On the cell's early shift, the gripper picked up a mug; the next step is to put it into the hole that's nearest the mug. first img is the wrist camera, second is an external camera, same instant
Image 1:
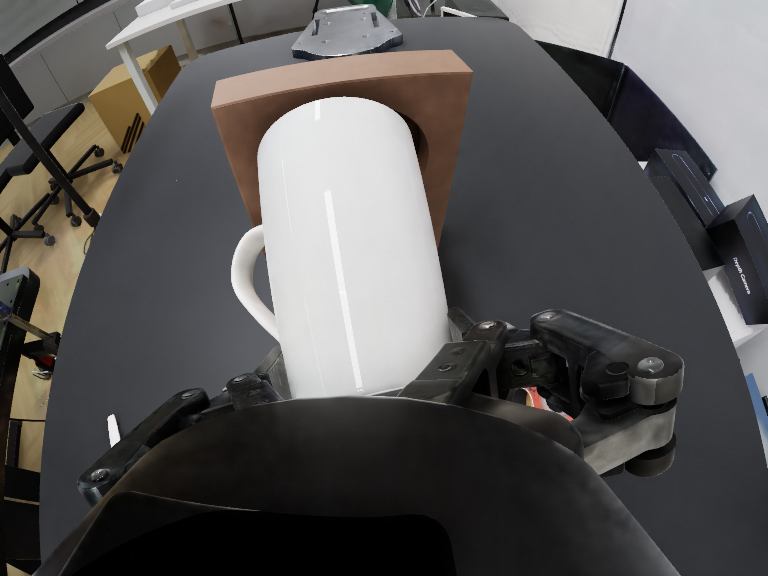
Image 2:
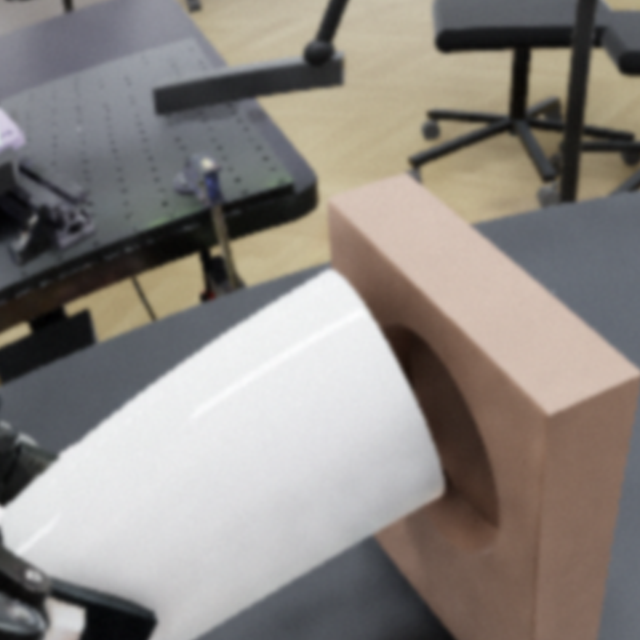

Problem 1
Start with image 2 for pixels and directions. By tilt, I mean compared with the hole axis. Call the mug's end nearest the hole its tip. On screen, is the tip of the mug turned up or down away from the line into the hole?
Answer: up
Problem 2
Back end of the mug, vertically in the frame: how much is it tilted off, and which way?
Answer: 5.1°, down
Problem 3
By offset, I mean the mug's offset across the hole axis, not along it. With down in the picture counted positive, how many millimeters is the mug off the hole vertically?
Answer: -24.9 mm
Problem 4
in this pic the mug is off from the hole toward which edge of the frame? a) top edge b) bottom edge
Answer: a
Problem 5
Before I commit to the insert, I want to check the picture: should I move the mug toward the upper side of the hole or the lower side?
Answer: Move it toward the lower side in the picture.
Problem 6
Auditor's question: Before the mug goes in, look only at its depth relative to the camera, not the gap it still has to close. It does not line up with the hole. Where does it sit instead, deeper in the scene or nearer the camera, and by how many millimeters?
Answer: Nearer the camera, 3.3 mm
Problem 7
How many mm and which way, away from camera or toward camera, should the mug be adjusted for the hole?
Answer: 3.3 mm away from the camera.
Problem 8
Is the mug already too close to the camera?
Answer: Yes
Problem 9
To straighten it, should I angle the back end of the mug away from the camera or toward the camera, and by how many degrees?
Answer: Toward the camera, 10.0 degrees
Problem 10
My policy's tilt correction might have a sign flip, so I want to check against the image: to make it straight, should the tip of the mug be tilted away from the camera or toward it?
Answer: The tip should be tilted away from the camera.
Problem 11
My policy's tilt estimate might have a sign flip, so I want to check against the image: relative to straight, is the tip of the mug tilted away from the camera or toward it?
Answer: The tip is tilted toward the camera.
